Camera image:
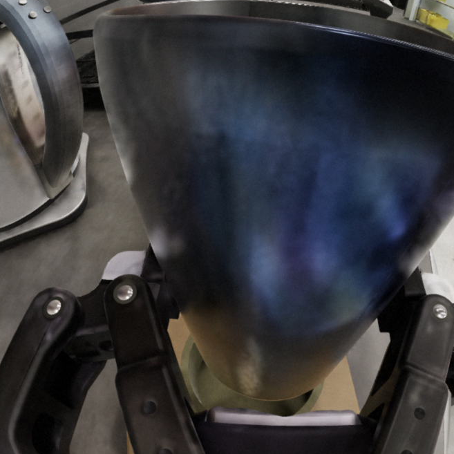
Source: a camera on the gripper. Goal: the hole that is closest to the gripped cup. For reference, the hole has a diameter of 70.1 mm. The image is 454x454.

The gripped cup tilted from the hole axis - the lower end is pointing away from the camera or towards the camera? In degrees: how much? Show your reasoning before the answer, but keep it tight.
If it were straight, the gripped cup would be seen about 24° from end-on
It's seen about 32° from end-on
Its tail end leans 32 - 24 = 8° away from the camera, so its lower end points towards the camera
So: 8 deg towards
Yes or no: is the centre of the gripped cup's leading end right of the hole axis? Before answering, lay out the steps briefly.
Lower end at (269, 339), hole at (252, 364)
Gap along the axis ≈ 35.5 mm
Pushed straight in, it lands at (267, 366)
Its miss has a component of 14.8 px right
Scale that way ≈ 1.87 px/mm
Offset = 14.8 / 1.87 = 7.9 mm
So: Yes
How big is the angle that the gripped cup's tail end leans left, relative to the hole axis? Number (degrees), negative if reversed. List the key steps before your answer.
Lower end at (269, 339)
50 mm back along its center line: (278, 259)
If it were straight, that would be at (274, 275)
The difference has a component of 4.5 px right
At about 3.07 px/mm, that's 4.5 / 3.07 = 1.5 mm
Its tail end leans asin(1.5 / 50) = 2° that way, so its lower end points left
So: -2
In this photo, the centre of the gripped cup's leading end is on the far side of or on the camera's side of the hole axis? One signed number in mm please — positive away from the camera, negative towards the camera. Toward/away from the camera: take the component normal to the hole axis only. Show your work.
Lower end at (269, 339), hole at (252, 364)
Gap along the axis ≈ 35.5 mm
Pushed straight in, it lands at (267, 366)
Its miss has a component of 2.1 px towards the camera
Scale that way ≈ 1.73 px/mm
Offset = 2.1 / 1.73 = 1.2 mm
So: -1.2
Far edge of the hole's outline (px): (254, 307)
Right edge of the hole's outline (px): (317, 364)
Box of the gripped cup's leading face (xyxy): [202, 288, 335, 402]
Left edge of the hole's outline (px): (188, 361)
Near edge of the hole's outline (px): (251, 428)
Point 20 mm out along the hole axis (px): (252, 350)
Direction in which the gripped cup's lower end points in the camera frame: [-0.14, 0.70, 0.70]
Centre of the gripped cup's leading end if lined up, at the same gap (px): (251, 336)
